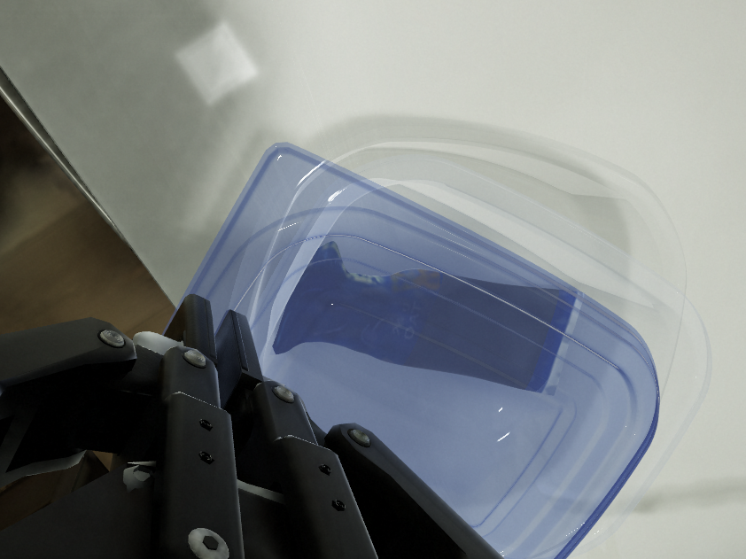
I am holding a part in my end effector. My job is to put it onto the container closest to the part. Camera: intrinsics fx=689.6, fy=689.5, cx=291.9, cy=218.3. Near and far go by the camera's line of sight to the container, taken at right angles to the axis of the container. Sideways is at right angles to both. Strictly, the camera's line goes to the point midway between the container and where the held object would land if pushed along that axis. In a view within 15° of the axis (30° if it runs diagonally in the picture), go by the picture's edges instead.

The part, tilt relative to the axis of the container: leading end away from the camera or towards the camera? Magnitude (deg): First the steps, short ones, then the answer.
Leading end at [408, 419]
10 mm back along its center line: [418, 438]
If it were straight, that would be at [417, 435]
The difference has a component of 3.5 px away from the camera
At about 2.99 px/mm, that's 3.5 / 2.99 = 1.2 mm
Its rear end leans asin(1.2 / 10) = 7° that way, so its leading end points towards the camera
=> towards, 7°
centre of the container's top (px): [483, 378]
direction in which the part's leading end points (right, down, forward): [-0.13, -0.31, 0.94]
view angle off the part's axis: 38°
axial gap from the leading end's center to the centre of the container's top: 10.8 mm
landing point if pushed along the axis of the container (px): [400, 403]
